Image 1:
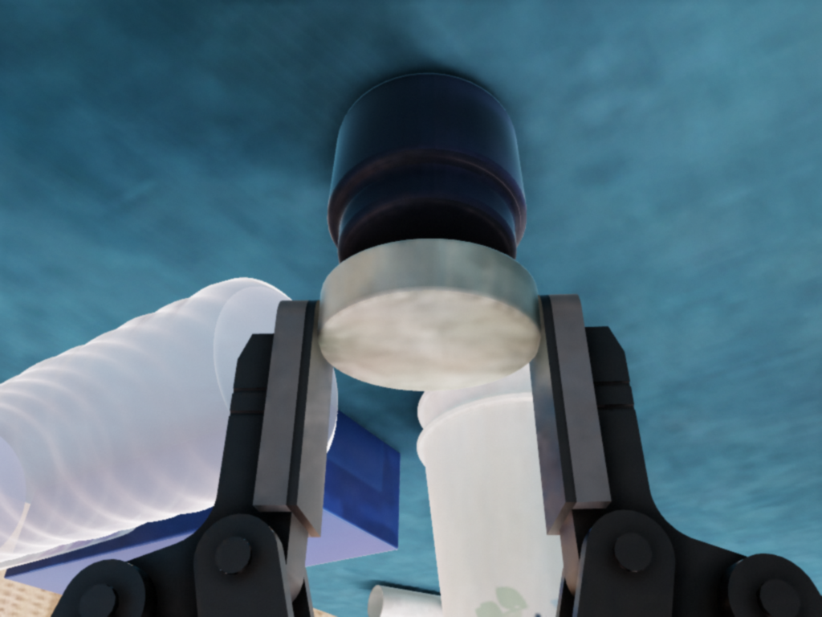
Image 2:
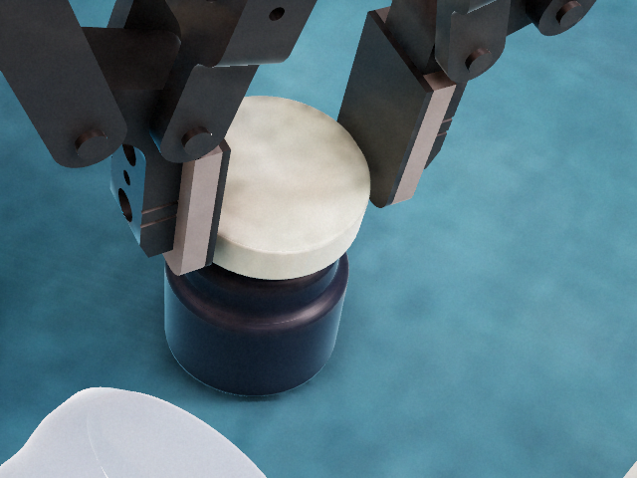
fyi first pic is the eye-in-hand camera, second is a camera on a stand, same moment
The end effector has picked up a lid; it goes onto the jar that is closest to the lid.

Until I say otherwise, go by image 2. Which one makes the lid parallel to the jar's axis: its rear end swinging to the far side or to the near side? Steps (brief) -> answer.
If it were straight, the lid would be seen about 45° from end-on
It's seen about 38° from end-on
Its rear end leans 45 - 38 = 7° to the near side, so its leading end points to the far side
Answer: Far side

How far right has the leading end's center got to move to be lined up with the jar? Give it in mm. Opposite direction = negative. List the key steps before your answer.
Leading end at (266, 200), jar at (261, 227)
Gap along the axis ≈ 8.3 mm
Pushed straight on, it lands at (263, 227)
Its miss has a component of 2.4 px right
Scale that way ≈ 4.74 px/mm
Offset = 2.4 / 4.74 = 0.5 mm
Answer: -0.5

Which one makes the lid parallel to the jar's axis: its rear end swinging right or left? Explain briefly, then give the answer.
Leading end at (266, 200)
10 mm back along its center line: (273, 170)
If it were straight, that would be at (269, 165)
The difference has a component of 3.8 px right
At about 5.01 px/mm, that's 3.8 / 5.01 = 0.8 mm
Its rear end leans asin(0.8 / 10) = 5° that way, so its leading end points left
Answer: Left
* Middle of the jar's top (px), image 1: (426, 264)
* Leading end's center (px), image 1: (428, 299)
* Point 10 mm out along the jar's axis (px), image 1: (426, 304)
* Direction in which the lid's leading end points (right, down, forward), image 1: [0.00, -0.87, 0.50]
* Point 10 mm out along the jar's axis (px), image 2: (264, 193)
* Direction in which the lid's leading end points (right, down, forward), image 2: [-0.17, 0.58, 0.80]
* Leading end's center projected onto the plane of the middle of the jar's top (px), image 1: (428, 265)
